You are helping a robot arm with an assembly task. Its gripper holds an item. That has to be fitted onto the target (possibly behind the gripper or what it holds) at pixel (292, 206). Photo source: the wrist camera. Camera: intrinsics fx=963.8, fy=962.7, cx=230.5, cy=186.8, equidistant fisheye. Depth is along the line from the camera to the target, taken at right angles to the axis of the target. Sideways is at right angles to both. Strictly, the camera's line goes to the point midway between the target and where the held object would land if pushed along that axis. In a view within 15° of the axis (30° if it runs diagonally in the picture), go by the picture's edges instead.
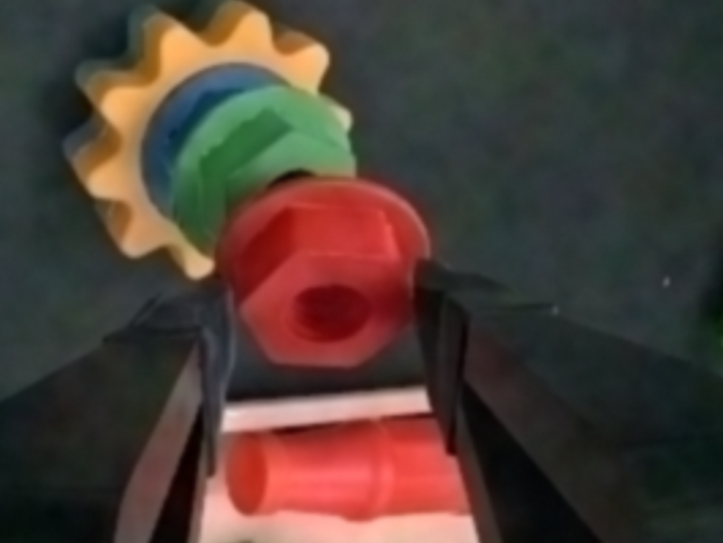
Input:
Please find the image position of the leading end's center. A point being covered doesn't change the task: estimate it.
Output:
(321, 257)
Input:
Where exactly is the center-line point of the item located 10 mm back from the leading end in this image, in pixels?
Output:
(326, 302)
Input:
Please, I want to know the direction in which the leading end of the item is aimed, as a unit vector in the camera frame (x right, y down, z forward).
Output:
[-0.01, -0.63, 0.78]
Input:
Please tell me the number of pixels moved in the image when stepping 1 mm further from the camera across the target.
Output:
4.8
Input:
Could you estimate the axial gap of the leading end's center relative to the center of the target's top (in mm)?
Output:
9.7 mm
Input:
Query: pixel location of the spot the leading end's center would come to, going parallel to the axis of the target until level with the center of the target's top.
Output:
(294, 231)
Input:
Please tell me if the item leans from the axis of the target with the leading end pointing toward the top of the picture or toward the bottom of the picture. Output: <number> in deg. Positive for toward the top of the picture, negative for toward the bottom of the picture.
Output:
+26
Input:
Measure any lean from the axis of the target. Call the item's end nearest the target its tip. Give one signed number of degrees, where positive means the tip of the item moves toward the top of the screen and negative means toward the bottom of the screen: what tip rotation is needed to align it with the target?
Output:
-26
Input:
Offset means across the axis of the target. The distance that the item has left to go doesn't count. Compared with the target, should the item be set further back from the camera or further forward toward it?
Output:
Further forward
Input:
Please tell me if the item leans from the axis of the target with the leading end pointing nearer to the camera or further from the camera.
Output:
further
